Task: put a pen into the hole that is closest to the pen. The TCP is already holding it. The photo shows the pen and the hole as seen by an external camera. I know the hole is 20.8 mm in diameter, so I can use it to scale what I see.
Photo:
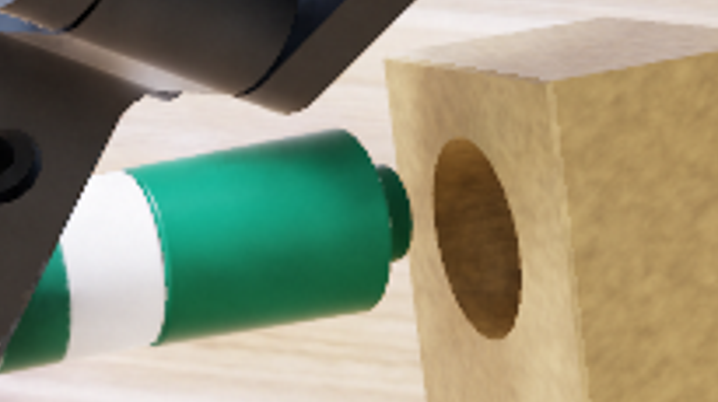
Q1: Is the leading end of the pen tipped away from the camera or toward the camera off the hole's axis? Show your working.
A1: If it were straight, the pen would be seen about 70° from end-on
It's seen about 65° from end-on
Its rear end leans 70 - 65 = 5° toward the camera, so its leading end points away from the camera
=> away

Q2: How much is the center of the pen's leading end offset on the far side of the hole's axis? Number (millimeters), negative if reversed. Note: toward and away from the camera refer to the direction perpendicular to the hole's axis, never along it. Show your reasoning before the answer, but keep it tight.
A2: Leading end at (391, 212), hole at (475, 238)
Gap along the axis ≈ 6.7 mm
Pushed straight in, it lands at (452, 199)
Its miss has a component of 14.5 px away from the camera
Scale that way ≈ 3.76 px/mm
Offset = 14.5 / 3.76 = 3.9 mm
=> 3.9

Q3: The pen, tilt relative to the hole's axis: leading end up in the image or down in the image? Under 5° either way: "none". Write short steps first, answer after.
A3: Leading end at (391, 212)
30 mm back along its center line: (106, 263)
If it were straight, that would be at (100, 272)
The difference has a component of 7.3 px up in the image
At about 10.61 px/mm, that's 7.3 / 10.61 = 0.7 mm
Its rear end leans asin(0.7 / 30) = 1° that way, so its leading end points down in the image
=> none

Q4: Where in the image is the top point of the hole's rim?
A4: (454, 137)

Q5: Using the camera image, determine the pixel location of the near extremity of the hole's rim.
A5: (516, 230)

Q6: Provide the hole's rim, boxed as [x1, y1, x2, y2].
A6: [432, 137, 521, 339]
